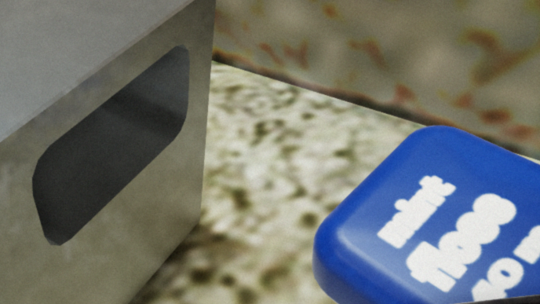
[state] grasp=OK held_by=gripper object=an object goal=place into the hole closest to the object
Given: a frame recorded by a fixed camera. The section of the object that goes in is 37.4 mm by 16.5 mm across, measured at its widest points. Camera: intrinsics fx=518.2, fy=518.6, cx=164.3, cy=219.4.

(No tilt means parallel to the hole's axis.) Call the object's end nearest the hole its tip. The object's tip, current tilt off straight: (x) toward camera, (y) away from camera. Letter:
y
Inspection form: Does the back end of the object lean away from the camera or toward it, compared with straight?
The back end leans 11° toward the camera.
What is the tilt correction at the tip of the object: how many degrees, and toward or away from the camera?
11° toward the camera
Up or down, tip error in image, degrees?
Up 8°
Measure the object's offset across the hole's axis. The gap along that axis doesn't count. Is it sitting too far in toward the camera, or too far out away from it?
Too far out away from it
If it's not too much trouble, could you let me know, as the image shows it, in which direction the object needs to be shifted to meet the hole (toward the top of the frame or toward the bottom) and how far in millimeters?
Toward the bottom of the frame, 9 mm
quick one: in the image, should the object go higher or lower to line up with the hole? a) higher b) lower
b
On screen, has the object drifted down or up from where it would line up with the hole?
Up
